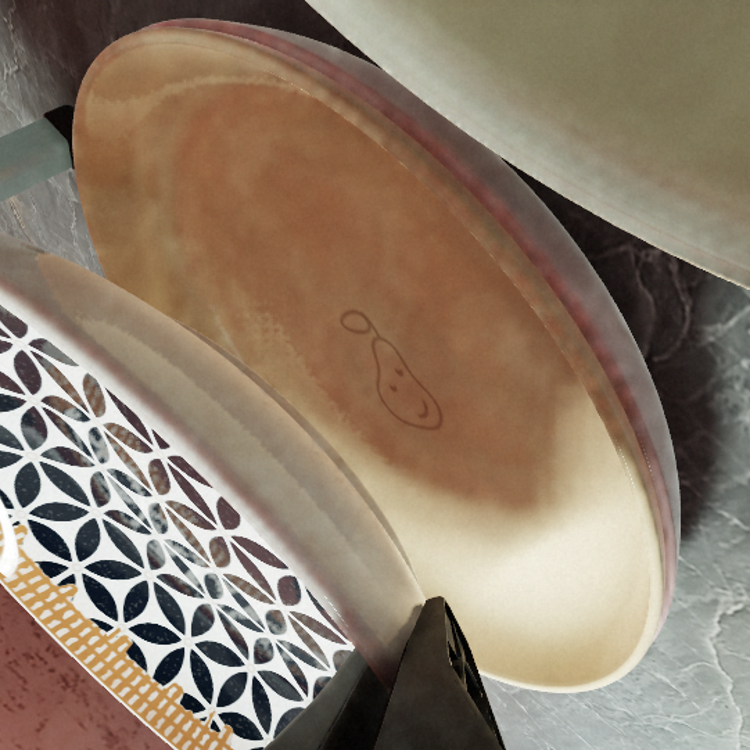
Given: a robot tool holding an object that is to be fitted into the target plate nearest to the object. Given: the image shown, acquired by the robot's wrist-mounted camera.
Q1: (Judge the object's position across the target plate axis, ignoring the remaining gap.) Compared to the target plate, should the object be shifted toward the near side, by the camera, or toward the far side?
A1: Toward the near side, 11.8 mm.
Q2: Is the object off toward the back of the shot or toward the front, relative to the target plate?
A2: Toward the back
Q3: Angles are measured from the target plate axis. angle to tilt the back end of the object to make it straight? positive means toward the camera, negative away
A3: -5.4°
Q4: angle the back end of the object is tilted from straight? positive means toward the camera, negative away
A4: +5.4°
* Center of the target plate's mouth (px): (338,431)
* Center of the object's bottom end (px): (240,512)
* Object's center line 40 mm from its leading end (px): (123,617)
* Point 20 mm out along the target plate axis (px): (284,477)
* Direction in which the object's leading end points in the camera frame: [0.57, -0.64, 0.52]
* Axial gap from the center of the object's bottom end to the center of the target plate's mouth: 31.5 mm
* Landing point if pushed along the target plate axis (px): (323,441)
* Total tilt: 5.4°
